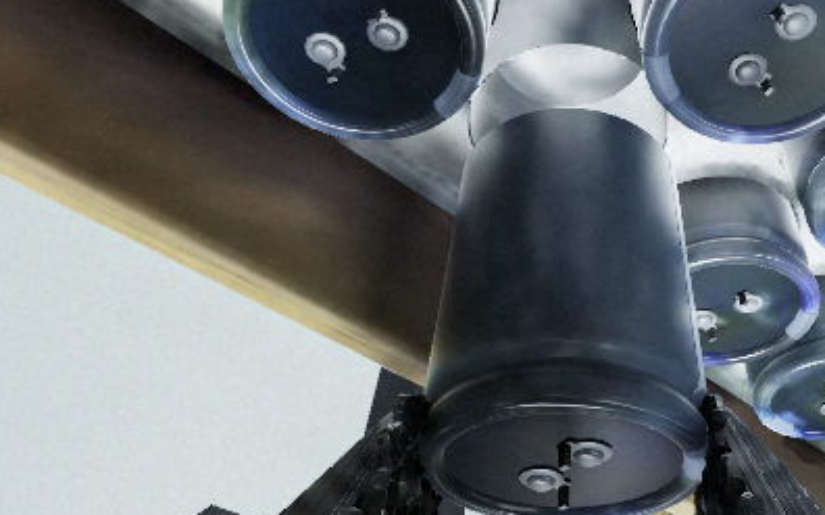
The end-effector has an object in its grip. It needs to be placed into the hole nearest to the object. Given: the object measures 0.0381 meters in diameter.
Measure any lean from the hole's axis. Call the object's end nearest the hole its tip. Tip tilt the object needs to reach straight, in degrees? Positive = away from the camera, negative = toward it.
+4°
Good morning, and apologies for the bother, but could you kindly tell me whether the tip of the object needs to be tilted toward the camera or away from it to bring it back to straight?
Away
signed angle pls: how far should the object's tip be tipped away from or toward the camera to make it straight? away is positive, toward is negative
+4°
